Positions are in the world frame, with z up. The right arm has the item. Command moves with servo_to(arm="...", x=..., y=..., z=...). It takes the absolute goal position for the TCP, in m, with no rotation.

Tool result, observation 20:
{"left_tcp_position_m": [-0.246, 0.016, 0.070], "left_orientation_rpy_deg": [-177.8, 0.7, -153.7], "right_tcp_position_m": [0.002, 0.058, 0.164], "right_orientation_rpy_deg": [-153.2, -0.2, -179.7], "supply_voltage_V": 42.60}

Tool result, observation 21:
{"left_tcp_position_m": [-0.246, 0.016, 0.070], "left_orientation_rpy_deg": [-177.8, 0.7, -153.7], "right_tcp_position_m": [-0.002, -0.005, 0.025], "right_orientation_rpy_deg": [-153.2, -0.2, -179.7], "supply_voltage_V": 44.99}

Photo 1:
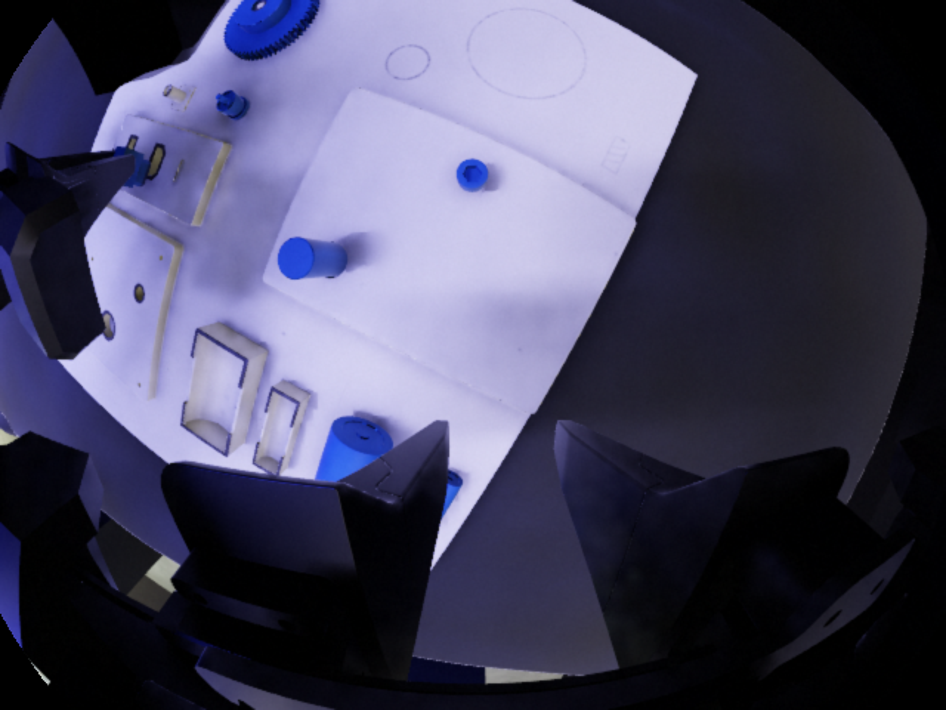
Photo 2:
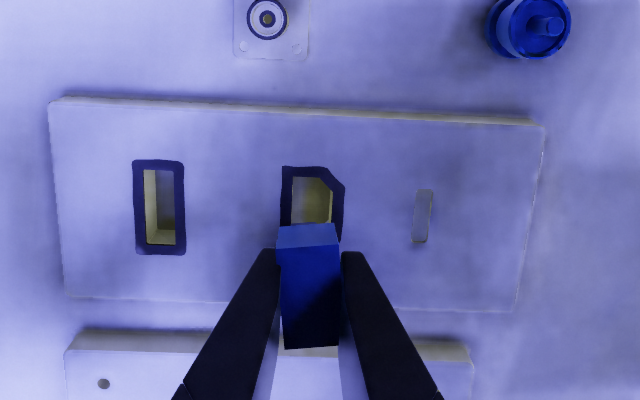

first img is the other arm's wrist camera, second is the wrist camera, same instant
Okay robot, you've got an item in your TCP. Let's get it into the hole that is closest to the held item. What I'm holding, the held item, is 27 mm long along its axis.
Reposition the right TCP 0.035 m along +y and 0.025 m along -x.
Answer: servo_to(arm="right", x=-0.027, y=0.030, z=0.025)

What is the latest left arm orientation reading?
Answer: [-177.8, 0.7, -153.7]
